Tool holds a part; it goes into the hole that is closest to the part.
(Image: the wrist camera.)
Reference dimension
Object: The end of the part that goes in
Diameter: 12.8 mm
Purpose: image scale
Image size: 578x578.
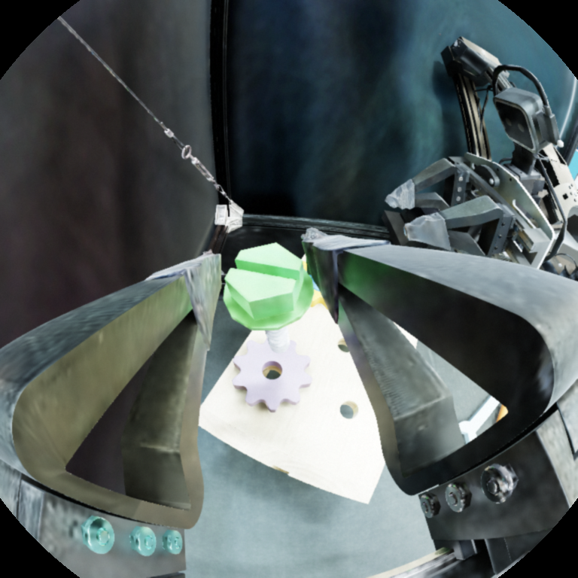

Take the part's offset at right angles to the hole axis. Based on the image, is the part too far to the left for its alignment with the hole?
No

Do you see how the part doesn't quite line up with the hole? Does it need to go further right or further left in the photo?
It needs to go further left.

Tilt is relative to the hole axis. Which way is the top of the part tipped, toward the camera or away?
toward

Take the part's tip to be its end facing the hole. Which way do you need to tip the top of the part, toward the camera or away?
away

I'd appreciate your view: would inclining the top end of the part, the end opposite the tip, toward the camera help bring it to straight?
No

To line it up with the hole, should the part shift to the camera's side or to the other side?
the camera's side

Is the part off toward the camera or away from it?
away

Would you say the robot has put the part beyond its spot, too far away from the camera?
Yes

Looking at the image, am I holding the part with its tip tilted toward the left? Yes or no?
No

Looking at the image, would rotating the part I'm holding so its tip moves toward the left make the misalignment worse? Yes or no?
No
